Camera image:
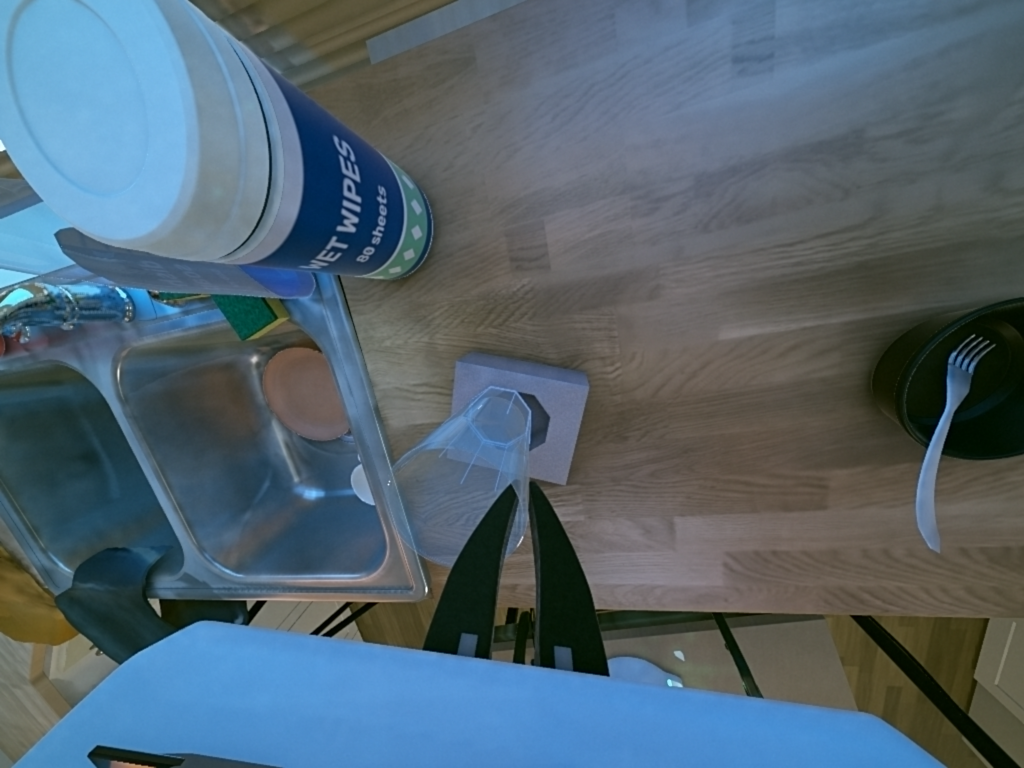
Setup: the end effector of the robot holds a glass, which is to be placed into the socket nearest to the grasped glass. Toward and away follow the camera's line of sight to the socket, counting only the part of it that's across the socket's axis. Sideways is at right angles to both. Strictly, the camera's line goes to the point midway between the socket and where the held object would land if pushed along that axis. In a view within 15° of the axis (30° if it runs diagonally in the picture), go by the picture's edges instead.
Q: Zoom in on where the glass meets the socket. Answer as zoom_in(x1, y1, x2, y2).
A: zoom_in(380, 310, 640, 570)
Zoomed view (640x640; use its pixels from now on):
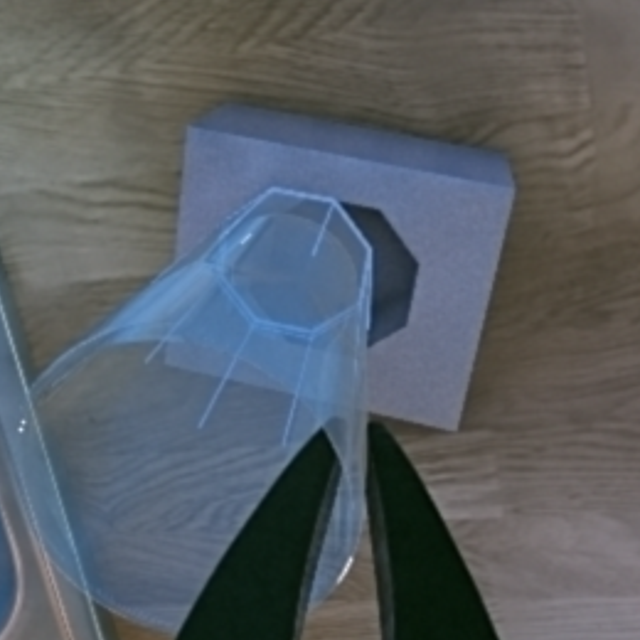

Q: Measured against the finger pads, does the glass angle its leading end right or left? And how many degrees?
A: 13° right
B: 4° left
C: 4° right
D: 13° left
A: C

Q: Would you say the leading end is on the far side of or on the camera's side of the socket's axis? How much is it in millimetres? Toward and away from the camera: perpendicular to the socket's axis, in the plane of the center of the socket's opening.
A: Camera's side, 1.1 mm
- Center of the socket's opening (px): (332, 278)
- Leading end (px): (294, 261)
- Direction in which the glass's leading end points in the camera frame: [0.15, -0.29, 0.95]
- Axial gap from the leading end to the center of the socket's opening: 3.0 mm
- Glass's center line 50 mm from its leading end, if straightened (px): (262, 320)
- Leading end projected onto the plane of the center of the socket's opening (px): (295, 258)
